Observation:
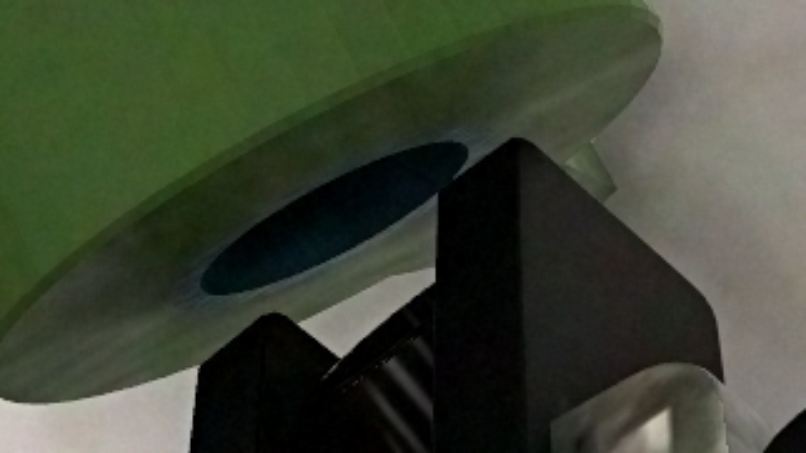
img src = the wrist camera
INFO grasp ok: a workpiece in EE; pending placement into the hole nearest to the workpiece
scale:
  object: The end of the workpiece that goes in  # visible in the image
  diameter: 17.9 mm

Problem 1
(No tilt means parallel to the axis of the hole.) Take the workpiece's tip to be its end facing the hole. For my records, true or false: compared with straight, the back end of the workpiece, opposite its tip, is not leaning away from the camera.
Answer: False
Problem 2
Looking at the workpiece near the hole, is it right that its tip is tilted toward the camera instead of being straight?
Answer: Yes
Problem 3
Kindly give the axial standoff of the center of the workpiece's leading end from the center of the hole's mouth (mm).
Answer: 8.4 mm
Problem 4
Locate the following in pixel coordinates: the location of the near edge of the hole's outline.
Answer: (318, 186)
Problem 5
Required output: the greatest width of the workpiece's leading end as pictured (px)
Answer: 241 px
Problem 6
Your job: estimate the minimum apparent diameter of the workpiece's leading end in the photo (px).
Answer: 29 px
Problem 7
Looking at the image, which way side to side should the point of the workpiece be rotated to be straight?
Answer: Right
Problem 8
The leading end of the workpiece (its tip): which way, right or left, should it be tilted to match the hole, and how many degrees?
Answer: Right, 10.9°
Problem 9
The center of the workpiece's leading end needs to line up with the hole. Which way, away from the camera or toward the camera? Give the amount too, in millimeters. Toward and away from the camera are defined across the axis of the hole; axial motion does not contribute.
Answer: Toward, 0.1 mm
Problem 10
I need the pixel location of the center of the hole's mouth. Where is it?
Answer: (336, 219)
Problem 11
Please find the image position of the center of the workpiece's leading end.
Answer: (395, 328)
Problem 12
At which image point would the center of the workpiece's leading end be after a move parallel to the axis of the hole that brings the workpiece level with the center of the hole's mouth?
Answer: (338, 218)
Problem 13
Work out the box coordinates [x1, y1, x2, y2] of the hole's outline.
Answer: [200, 141, 468, 295]
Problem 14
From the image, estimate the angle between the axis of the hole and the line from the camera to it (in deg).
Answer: 76.5°
